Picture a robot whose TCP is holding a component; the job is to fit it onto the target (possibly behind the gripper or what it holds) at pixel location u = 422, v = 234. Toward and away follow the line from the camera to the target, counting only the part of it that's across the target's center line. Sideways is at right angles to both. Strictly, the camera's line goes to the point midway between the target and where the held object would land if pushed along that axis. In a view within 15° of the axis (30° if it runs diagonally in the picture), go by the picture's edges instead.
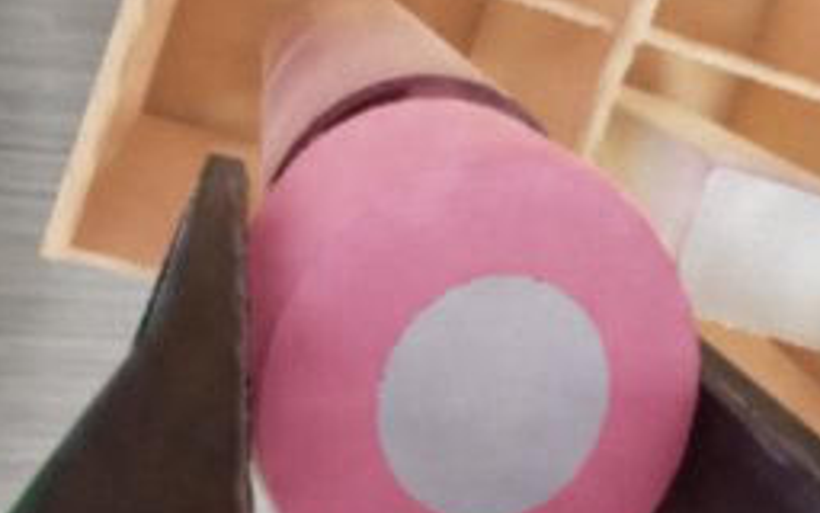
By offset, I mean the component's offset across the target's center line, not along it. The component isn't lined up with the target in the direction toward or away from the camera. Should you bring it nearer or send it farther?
Nearer
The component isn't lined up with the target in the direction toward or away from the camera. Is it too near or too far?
Too far
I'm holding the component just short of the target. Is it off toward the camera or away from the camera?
It's off away from the camera.
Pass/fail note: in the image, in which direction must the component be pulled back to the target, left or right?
Right
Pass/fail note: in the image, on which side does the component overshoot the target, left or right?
Left
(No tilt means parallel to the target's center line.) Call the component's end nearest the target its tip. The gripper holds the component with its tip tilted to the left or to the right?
The tip is tilted to the left.
